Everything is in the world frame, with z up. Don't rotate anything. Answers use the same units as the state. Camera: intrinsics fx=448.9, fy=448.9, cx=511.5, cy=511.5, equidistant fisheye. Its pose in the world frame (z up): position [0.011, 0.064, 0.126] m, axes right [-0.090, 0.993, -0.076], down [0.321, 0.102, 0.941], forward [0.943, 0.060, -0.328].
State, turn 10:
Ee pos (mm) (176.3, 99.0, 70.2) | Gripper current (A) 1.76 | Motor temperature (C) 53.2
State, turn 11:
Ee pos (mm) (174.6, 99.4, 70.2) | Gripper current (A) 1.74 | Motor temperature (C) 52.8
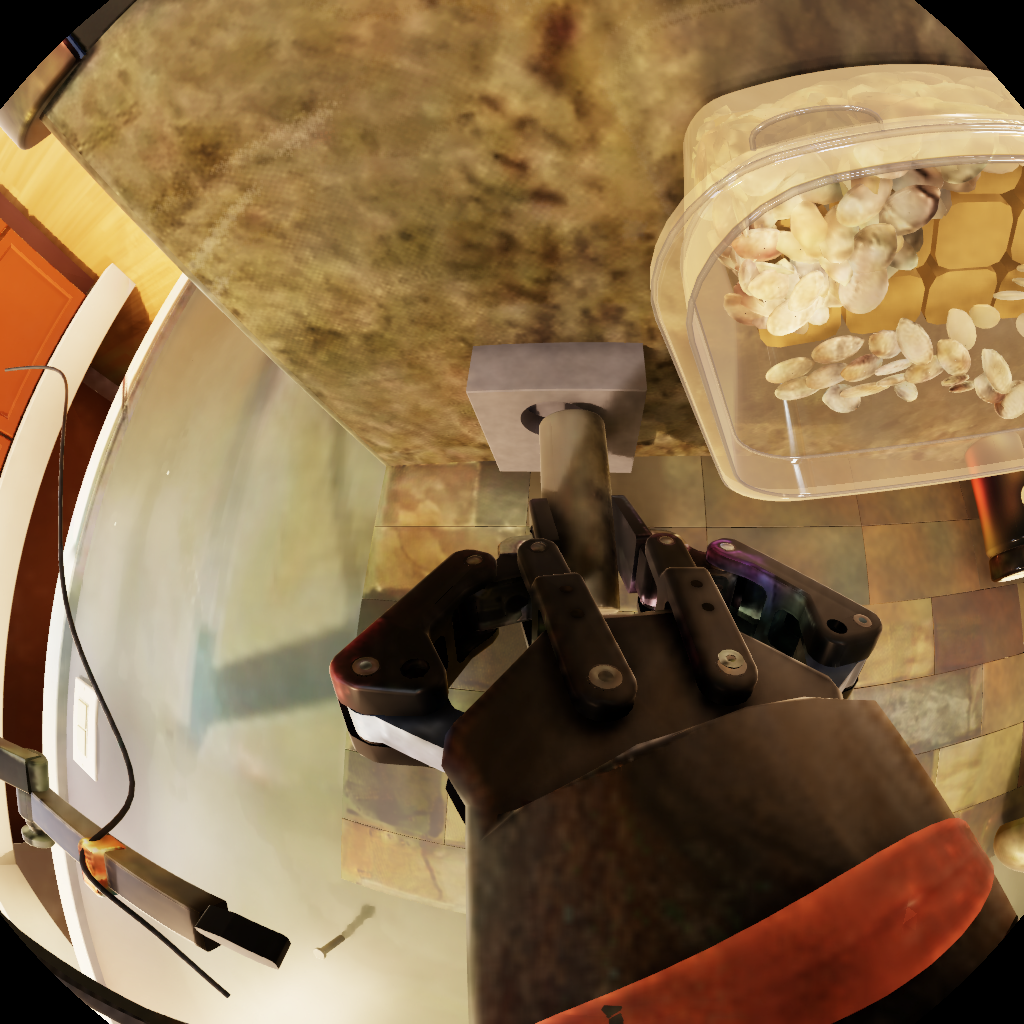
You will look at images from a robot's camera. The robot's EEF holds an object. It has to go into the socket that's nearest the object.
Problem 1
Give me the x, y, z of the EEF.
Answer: (174.6, 99.4, 70.2)

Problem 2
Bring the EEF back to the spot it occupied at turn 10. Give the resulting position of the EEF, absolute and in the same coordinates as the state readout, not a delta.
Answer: (176.3, 99.0, 70.2)
